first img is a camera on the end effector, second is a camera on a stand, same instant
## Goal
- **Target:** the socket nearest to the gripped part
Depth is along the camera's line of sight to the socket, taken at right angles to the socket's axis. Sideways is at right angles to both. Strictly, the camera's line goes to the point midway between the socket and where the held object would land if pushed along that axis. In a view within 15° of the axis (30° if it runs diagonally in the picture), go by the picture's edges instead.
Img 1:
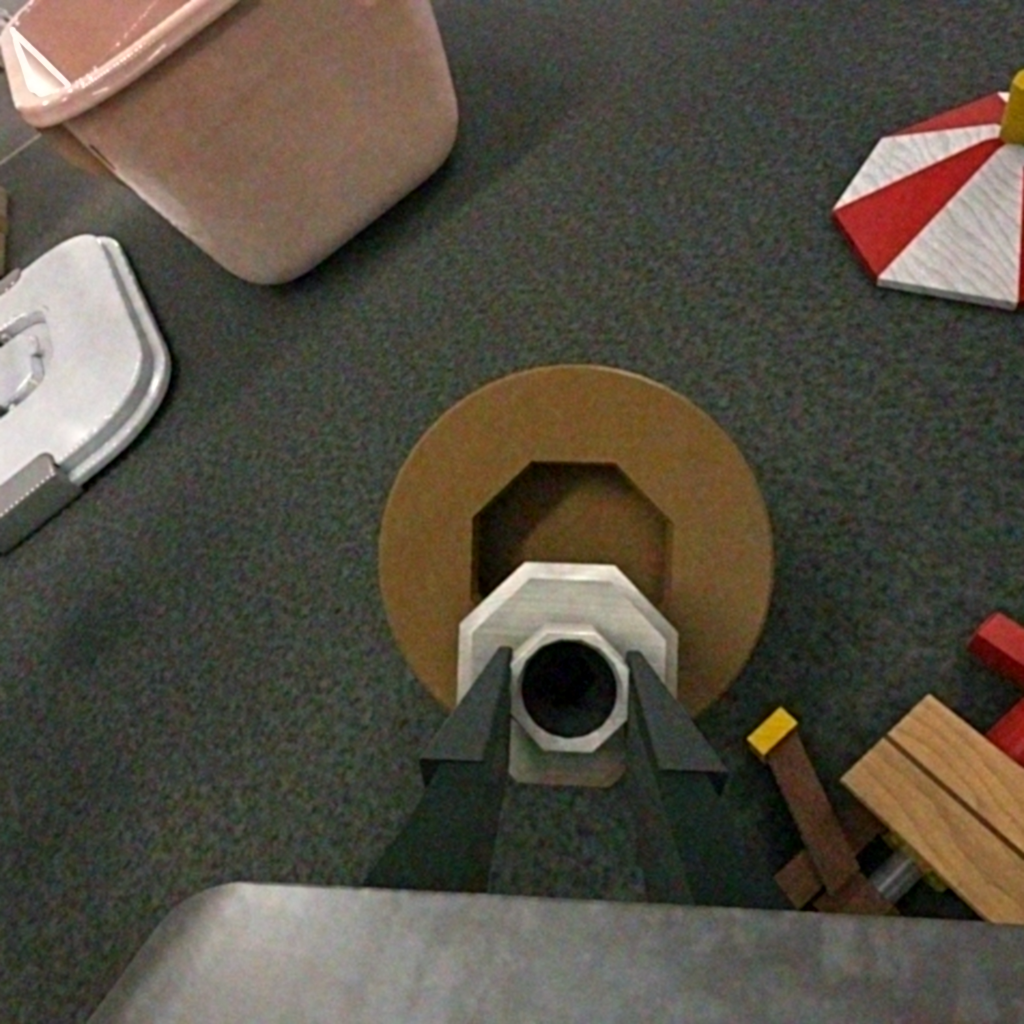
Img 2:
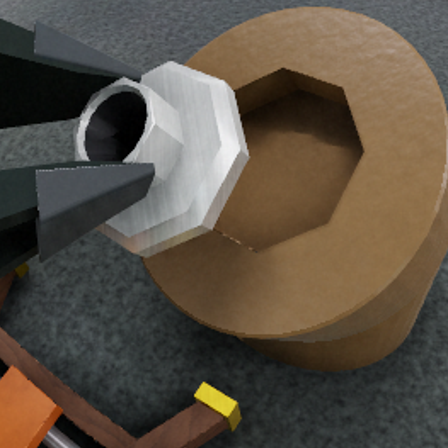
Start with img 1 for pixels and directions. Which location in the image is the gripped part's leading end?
[565, 668]

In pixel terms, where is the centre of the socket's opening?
[570, 561]

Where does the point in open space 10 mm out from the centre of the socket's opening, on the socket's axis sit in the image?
[569, 565]

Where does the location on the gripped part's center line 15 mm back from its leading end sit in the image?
[567, 682]

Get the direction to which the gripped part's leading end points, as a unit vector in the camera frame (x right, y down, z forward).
[0.05, 0.05, 1.00]

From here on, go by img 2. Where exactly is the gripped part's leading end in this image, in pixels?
[162, 159]

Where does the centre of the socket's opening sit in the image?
[268, 154]

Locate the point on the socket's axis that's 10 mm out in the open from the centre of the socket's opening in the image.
[253, 140]

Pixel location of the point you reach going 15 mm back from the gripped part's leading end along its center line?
[130, 138]

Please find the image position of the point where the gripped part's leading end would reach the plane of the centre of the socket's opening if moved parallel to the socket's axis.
[202, 183]

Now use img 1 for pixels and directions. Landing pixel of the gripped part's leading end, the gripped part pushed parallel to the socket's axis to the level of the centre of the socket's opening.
[567, 647]

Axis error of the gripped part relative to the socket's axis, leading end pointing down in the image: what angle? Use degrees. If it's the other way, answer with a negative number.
3

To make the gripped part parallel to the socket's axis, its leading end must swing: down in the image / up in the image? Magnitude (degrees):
3 deg up

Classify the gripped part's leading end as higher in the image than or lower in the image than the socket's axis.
Lower

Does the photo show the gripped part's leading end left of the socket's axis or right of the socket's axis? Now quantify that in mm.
0.8 mm left

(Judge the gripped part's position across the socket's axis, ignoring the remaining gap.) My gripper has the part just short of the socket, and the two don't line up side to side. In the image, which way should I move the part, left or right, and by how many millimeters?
Right, 0.8 mm

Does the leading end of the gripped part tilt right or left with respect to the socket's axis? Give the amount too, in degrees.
3 deg left

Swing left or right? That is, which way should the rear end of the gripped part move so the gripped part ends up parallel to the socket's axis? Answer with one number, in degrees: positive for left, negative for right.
3

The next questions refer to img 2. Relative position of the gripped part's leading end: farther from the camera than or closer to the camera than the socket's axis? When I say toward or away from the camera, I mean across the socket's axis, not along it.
Farther

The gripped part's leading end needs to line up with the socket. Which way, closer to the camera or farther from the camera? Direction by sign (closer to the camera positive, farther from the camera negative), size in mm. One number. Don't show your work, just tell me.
12.9

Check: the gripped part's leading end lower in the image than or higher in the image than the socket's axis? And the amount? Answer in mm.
17.5 mm lower

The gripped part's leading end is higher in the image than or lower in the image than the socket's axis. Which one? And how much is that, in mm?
17.5 mm lower
